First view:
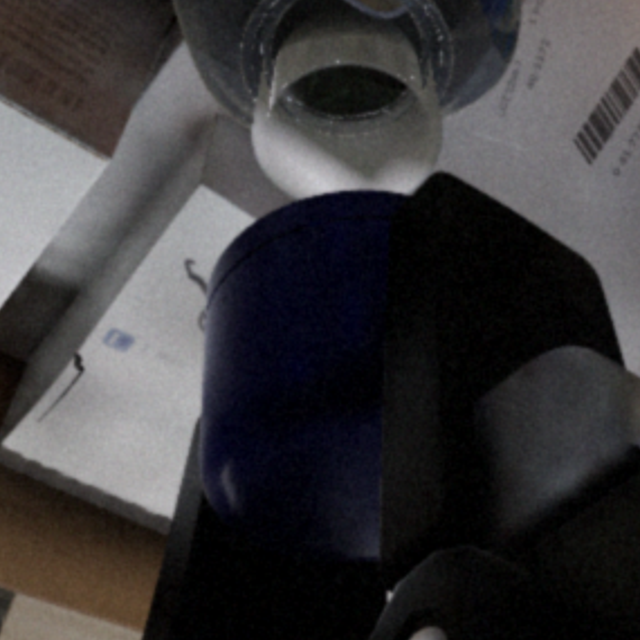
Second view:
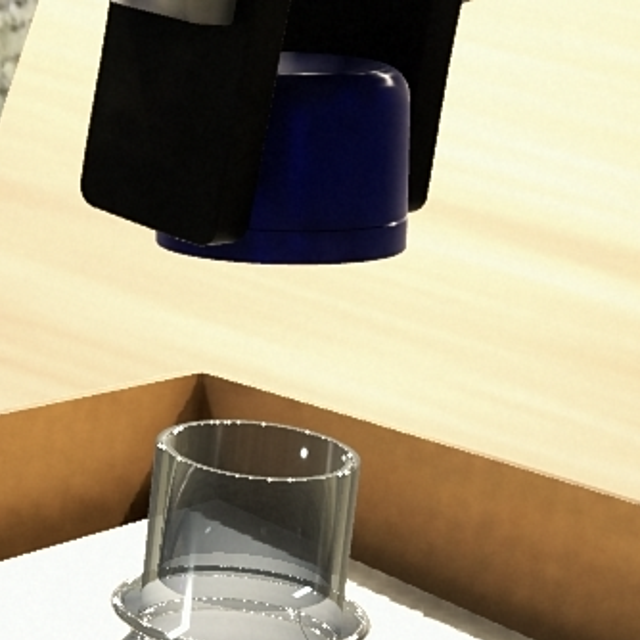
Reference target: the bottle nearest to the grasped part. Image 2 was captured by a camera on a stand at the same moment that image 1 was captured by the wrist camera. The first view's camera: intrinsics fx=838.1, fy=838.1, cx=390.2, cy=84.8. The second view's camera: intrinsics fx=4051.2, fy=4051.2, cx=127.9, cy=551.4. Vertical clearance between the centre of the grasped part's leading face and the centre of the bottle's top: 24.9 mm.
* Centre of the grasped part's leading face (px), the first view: [350, 294]
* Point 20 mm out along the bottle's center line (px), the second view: [275, 293]
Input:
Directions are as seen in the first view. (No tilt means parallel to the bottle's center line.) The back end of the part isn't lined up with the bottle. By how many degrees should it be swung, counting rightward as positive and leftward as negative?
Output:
-5°
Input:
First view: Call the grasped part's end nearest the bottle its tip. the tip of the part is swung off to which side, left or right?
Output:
left
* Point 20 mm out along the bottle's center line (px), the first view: [348, 235]
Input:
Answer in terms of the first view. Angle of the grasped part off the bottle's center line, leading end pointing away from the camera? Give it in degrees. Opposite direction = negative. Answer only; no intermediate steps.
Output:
-5
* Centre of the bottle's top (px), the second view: [258, 450]
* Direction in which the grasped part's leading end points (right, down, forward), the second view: [-0.02, 0.97, 0.23]
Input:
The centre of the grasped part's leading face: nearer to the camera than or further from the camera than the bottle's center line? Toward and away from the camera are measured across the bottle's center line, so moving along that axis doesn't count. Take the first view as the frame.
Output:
Further
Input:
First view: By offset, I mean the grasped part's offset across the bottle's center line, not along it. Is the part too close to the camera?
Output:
No.
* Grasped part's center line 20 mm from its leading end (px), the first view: [370, 466]
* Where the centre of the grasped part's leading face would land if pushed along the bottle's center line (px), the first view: [349, 162]
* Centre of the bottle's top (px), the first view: [348, 137]
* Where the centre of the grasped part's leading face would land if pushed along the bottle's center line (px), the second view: [258, 441]
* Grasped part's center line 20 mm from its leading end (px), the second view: [285, 81]
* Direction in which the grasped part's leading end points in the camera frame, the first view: [-0.13, -0.56, 0.82]
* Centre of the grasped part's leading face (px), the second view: [280, 245]
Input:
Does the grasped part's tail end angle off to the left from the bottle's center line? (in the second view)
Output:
Yes
